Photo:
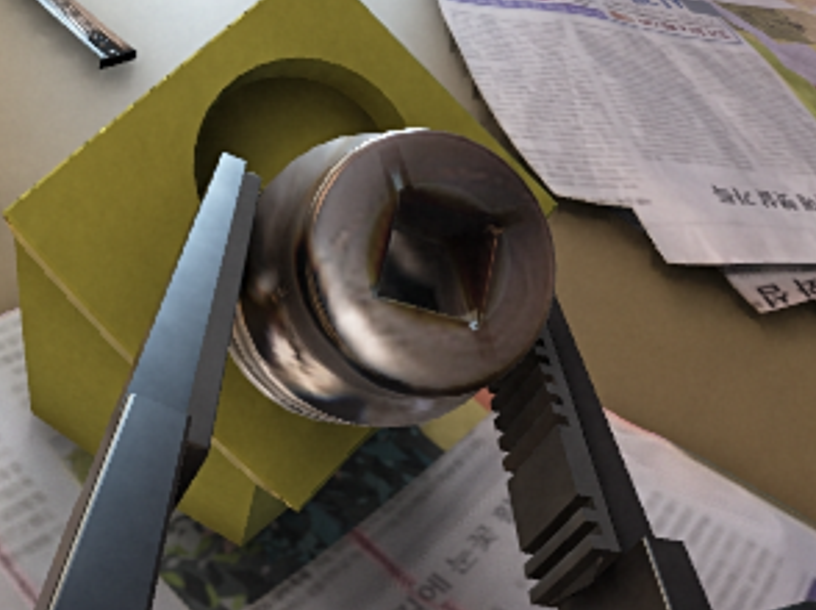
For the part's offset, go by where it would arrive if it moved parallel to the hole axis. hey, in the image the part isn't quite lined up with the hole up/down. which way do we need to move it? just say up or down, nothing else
up
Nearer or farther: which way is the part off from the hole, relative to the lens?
Nearer
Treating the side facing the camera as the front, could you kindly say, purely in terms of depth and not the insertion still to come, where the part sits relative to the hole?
In front of it
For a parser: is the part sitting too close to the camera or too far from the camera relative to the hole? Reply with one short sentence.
It is too close to the camera.
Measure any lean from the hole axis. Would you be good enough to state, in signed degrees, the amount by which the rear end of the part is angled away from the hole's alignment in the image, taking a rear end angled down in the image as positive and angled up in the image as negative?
-2°
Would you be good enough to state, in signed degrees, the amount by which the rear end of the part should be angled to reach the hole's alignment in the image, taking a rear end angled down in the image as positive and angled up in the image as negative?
+2°
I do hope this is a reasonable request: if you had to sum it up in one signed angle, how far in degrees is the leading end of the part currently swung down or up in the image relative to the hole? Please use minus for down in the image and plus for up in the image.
-2°
